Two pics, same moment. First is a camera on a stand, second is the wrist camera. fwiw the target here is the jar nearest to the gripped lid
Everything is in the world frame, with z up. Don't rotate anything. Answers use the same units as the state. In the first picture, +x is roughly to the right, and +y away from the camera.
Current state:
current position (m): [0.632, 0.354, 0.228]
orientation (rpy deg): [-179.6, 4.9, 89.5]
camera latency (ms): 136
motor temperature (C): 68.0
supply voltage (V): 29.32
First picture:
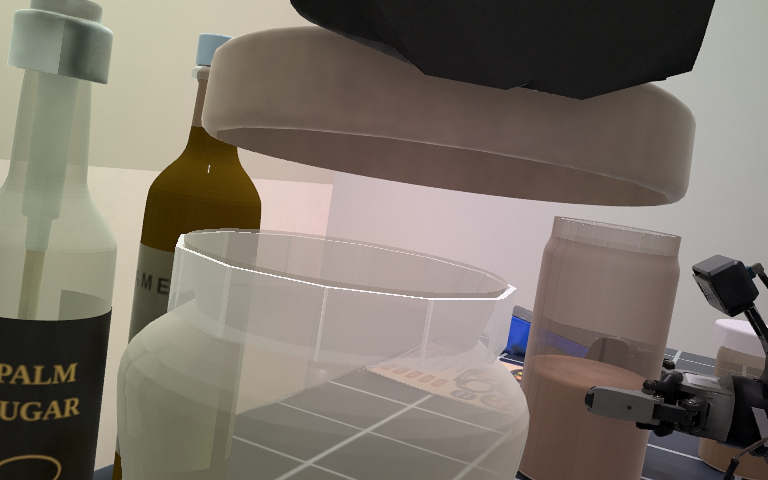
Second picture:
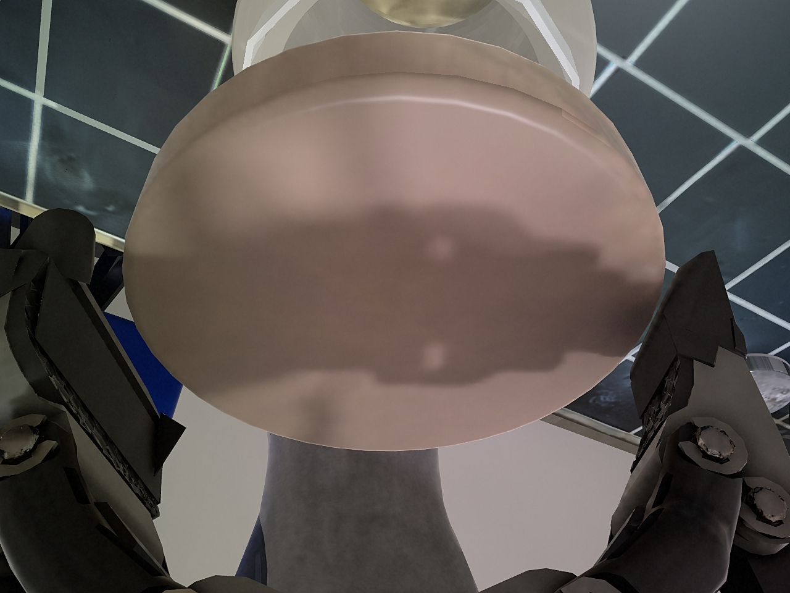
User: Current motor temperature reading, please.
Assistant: 68.0 C
